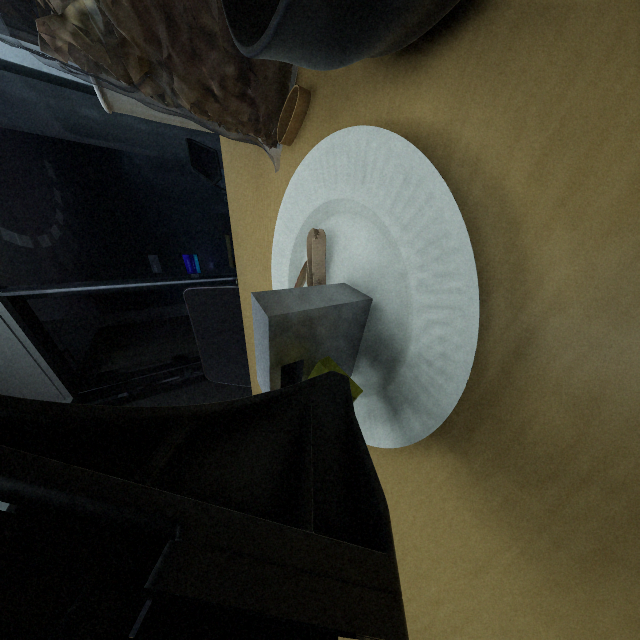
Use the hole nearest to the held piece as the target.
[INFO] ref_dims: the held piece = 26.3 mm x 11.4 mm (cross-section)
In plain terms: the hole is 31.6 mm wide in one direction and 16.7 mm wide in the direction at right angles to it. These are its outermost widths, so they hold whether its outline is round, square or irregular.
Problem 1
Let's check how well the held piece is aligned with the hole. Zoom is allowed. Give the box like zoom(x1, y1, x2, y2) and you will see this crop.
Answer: zoom(270, 330, 370, 430)
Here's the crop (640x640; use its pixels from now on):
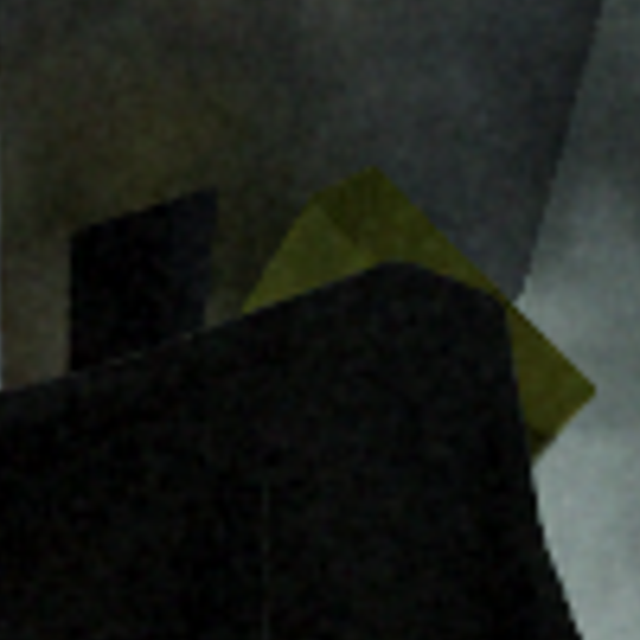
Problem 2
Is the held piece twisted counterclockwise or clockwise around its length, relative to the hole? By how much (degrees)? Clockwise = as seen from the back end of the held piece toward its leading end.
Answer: 14° clockwise
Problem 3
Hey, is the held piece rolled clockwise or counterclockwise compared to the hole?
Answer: clockwise
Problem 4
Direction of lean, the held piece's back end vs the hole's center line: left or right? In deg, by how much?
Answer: 6° right
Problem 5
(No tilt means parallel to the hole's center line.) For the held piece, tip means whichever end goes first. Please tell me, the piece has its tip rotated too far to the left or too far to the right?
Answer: Too far to the left.
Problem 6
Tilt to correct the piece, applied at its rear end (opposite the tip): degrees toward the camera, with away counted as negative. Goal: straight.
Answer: 18°
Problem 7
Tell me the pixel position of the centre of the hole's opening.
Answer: [140, 315]
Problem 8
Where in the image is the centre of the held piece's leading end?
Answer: [293, 257]
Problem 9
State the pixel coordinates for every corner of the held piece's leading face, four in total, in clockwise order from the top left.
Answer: [310, 191], [376, 160], [279, 314], [212, 352]
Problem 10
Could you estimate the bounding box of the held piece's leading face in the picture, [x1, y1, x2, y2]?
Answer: [212, 160, 376, 352]
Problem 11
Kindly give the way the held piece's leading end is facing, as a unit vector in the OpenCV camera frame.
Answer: [-0.66, -0.61, 0.43]
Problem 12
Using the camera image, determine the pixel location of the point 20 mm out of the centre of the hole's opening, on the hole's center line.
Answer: [226, 460]
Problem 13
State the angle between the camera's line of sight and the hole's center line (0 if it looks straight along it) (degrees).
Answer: 53
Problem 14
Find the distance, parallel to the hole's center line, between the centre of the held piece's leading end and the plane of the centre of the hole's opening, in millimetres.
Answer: 4.9 mm
